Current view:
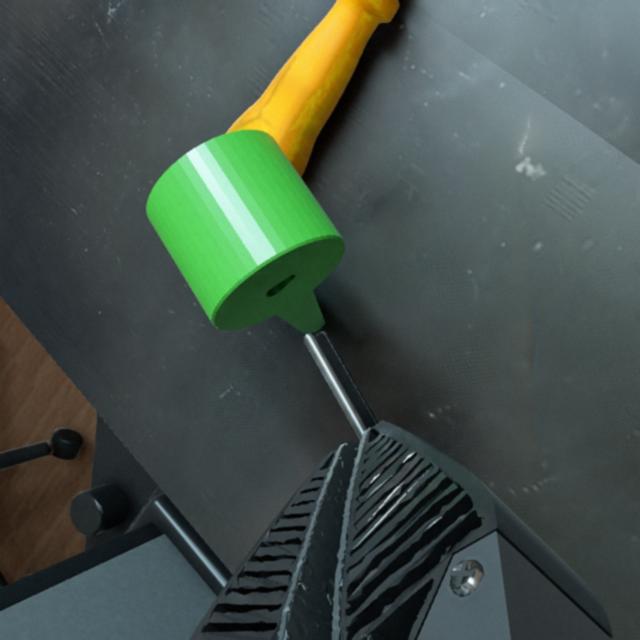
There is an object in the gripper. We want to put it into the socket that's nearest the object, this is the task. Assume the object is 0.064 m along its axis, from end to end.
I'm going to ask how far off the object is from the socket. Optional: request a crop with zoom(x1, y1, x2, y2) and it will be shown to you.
zoom(170, 220, 440, 490)
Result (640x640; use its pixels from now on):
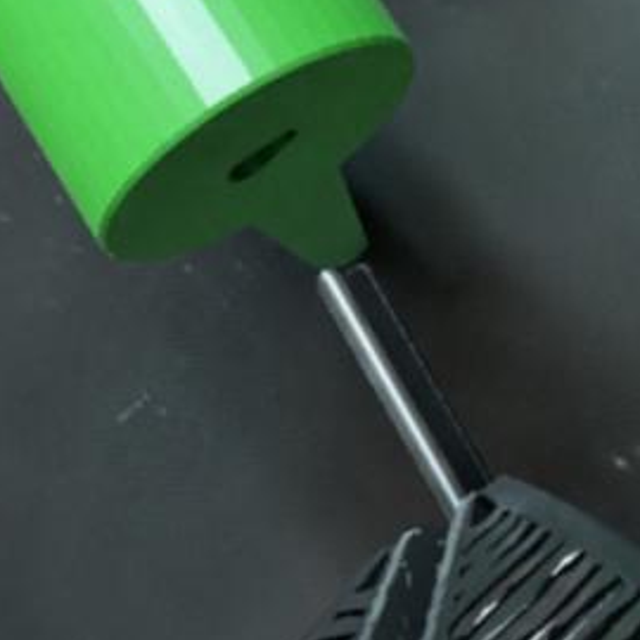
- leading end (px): (337, 265)
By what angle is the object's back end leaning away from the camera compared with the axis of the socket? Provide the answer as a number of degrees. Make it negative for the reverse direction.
0
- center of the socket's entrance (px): (263, 157)
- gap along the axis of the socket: 15.2 mm
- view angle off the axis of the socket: 72°
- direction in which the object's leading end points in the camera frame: [-0.48, -0.84, 0.24]
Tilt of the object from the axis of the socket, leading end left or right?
right
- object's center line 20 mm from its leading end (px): (448, 461)
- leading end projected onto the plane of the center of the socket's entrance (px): (249, 129)
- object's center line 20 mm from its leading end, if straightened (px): (459, 454)
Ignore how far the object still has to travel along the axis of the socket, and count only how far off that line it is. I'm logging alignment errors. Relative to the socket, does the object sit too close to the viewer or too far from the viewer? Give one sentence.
It sits too close to the viewer.
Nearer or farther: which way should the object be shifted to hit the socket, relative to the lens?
Farther
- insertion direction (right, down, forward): [-0.53, -0.81, 0.24]
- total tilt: 3°
